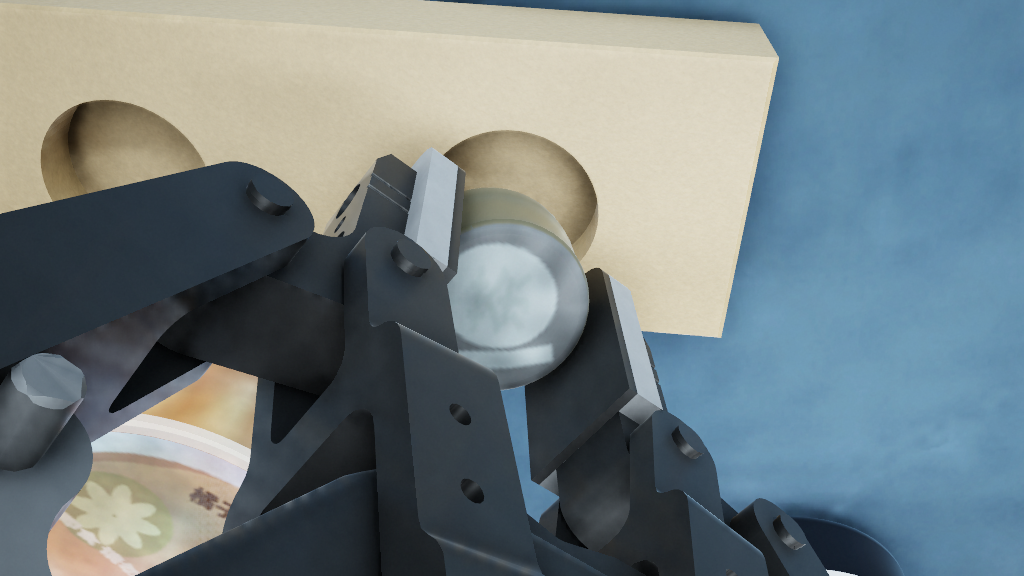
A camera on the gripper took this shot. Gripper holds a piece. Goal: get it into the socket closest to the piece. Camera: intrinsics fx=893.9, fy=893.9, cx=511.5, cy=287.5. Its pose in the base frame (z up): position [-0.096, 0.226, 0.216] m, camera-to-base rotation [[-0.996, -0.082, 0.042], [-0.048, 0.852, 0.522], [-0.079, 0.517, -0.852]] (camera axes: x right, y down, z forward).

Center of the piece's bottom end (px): (486, 272)
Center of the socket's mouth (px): (509, 214)
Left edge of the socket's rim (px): (421, 197)
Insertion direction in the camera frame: [0.08, -0.52, 0.85]
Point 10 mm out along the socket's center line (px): (504, 238)
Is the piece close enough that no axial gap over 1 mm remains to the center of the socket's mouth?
No
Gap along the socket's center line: 21.7 mm
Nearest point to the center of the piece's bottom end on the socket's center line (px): (499, 269)
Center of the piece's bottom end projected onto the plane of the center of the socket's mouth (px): (497, 216)
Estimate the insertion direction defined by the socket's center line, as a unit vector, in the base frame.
[0.00, 0.00, -1.00]
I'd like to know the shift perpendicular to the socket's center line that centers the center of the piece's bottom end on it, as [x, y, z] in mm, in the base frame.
[-2.3, -0.7, 0.0]
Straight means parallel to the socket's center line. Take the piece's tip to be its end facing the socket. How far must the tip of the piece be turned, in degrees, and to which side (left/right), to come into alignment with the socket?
12 degrees, right
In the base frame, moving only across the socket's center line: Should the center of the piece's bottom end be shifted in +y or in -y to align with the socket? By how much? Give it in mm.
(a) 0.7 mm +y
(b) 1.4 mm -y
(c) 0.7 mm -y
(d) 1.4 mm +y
c
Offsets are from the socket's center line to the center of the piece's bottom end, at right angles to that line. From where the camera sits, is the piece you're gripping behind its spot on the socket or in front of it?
Behind
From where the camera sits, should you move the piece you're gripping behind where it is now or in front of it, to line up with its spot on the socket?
In front
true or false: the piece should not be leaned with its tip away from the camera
true
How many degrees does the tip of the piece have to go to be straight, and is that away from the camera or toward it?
12°, toward the camera
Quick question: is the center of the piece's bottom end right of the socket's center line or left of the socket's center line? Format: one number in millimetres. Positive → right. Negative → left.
-2.2
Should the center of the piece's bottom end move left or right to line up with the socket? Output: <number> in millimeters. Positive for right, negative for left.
2.2
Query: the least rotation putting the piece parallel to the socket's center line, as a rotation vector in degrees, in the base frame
[-11, 13, 0]
